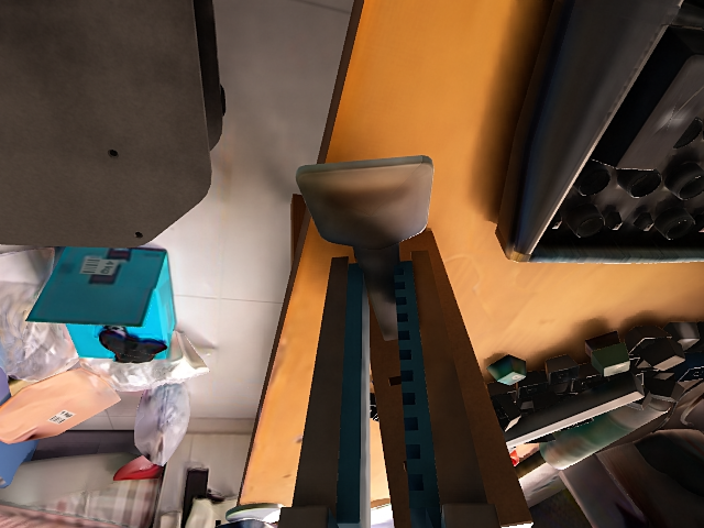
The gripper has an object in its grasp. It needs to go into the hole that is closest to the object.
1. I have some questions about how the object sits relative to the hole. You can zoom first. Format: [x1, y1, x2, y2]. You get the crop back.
[300, 240, 480, 420]
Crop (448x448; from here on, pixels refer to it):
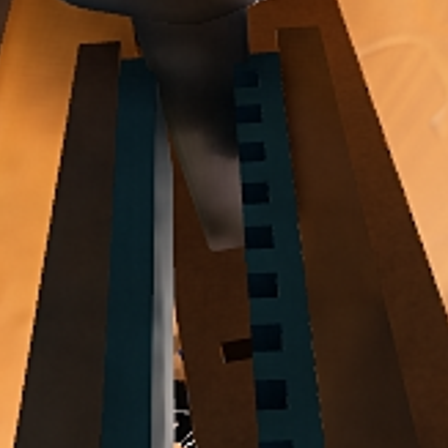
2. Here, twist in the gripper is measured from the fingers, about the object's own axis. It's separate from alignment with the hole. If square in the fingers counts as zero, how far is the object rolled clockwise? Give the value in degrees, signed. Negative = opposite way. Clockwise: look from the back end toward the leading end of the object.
0
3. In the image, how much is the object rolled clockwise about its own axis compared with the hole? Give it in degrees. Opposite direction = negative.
7
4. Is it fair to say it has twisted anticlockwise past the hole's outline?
No
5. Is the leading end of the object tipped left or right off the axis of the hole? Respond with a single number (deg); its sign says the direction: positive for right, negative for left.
-1
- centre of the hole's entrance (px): [258, 346]
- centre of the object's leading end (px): [233, 243]
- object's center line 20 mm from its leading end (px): [216, 143]
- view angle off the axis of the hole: 27°
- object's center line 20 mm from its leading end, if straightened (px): [211, 130]
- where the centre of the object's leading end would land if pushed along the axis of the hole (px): [251, 340]
